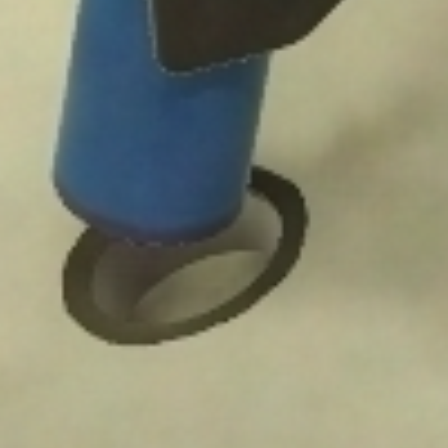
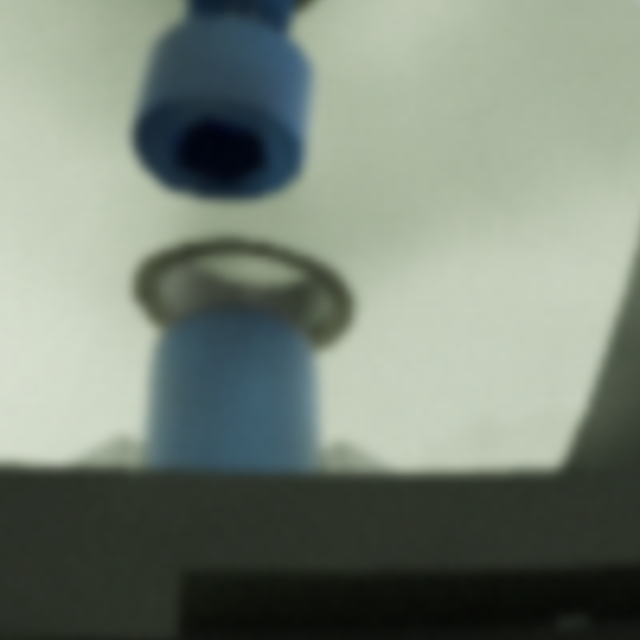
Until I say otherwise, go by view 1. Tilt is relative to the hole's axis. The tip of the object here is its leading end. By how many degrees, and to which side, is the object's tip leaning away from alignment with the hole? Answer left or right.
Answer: 26 degrees, left
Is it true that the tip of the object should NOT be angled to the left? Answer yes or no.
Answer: yes
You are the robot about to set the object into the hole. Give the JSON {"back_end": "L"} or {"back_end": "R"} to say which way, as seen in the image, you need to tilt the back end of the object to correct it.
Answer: {"back_end": "L"}
